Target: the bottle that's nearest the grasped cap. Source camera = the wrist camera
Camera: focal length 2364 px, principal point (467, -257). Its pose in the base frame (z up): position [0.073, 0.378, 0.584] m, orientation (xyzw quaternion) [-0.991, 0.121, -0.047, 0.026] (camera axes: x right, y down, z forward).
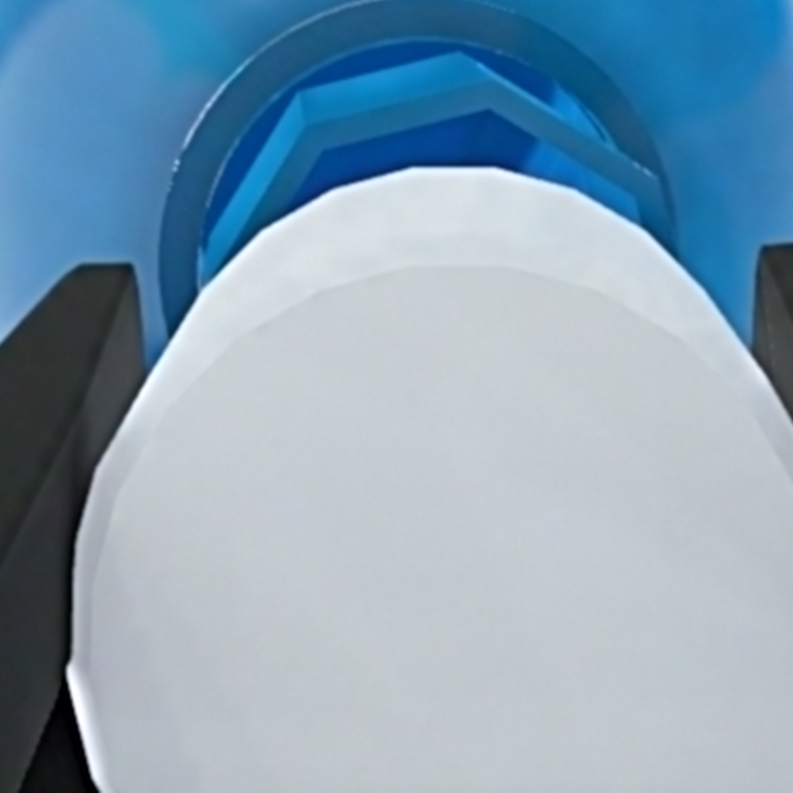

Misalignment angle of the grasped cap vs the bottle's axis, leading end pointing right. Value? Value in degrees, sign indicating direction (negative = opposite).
4
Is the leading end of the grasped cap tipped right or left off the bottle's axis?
Right
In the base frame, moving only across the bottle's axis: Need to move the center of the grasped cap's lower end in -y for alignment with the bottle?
No
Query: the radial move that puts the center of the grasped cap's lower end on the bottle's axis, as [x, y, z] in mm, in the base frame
[1.9, 6.5, 0.0]
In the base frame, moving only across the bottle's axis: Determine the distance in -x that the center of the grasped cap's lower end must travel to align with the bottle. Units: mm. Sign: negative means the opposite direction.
-2
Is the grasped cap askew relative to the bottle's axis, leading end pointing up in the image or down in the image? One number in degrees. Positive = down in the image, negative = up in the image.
1
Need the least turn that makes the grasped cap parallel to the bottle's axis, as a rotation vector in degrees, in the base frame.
[2, 4, 0]
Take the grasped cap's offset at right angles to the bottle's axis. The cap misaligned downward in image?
Yes
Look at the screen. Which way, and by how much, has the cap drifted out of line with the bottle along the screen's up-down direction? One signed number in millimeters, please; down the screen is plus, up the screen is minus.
+7 mm
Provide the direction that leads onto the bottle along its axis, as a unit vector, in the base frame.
[0.00, 0.00, -1.00]
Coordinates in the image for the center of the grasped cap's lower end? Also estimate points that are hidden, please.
(453, 486)
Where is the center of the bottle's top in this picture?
(453, 331)
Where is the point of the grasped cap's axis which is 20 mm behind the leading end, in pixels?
(457, 606)
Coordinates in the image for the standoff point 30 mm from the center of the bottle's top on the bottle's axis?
(519, 479)
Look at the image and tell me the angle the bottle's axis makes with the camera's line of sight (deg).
11 degrees
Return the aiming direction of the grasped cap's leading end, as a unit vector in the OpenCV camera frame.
[-0.01, 0.07, 1.00]
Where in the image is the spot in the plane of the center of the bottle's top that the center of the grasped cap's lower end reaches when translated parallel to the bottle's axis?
(448, 470)
